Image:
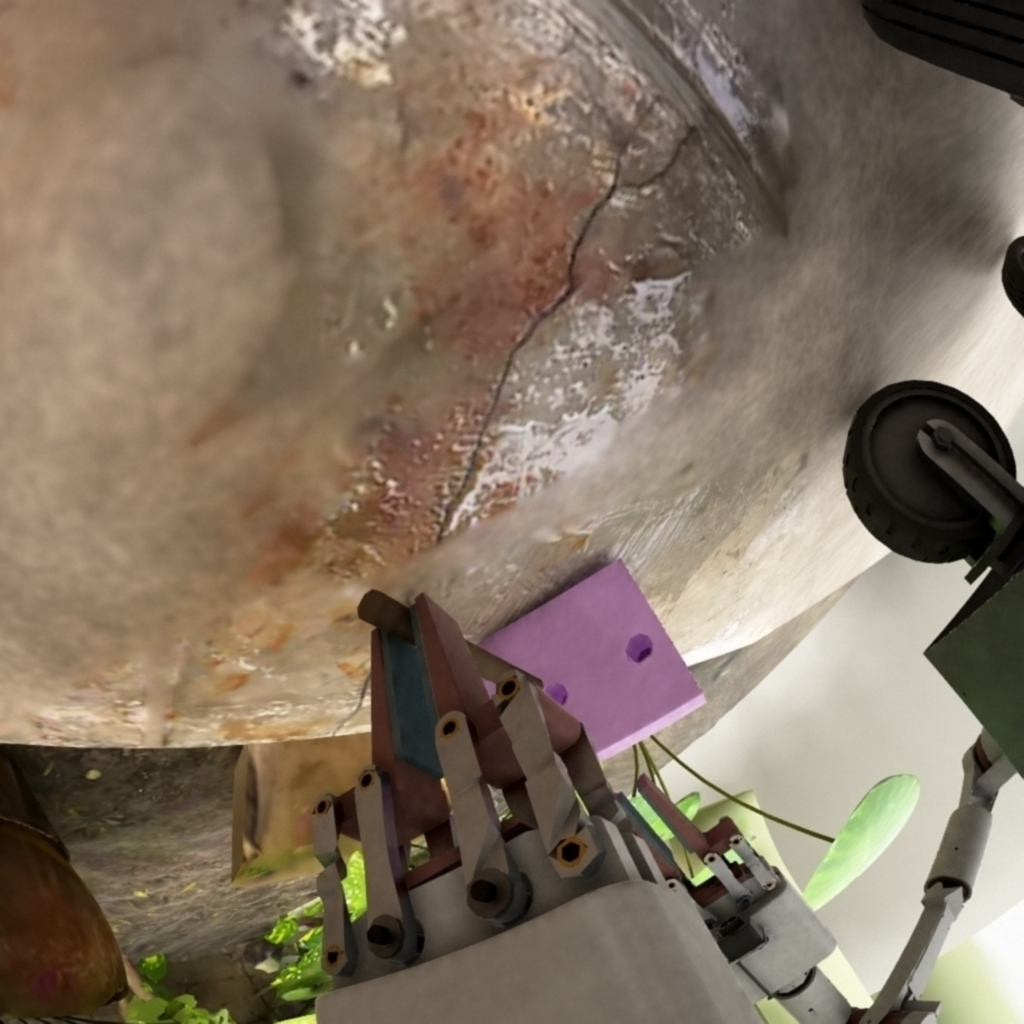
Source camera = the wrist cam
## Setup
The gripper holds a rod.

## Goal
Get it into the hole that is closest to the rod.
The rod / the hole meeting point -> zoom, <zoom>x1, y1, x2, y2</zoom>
<zoom>490, 650, 590, 750</zoom>
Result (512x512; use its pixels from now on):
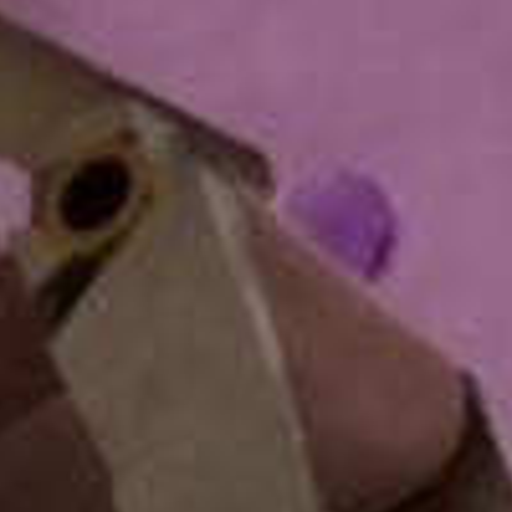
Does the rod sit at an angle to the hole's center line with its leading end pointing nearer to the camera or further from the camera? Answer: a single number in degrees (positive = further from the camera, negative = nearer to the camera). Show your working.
If it were straight, the rod would be seen about 23° from end-on
It's seen about 27° from end-on
Its back end leans 27 - 23 = 4° further from the camera, so its leading end points nearer to the camera
Final answer: -4
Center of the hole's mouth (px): [326, 239]
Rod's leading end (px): [225, 195]
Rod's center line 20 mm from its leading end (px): [142, 156]
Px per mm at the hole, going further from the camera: 8.1
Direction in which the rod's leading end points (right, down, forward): [0.44, 0.47, 0.76]
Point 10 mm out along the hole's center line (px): [297, 226]
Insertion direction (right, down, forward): [0.39, 0.46, 0.80]
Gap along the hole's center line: 32.4 mm
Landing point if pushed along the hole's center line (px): [325, 242]
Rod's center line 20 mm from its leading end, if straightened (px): [152, 161]
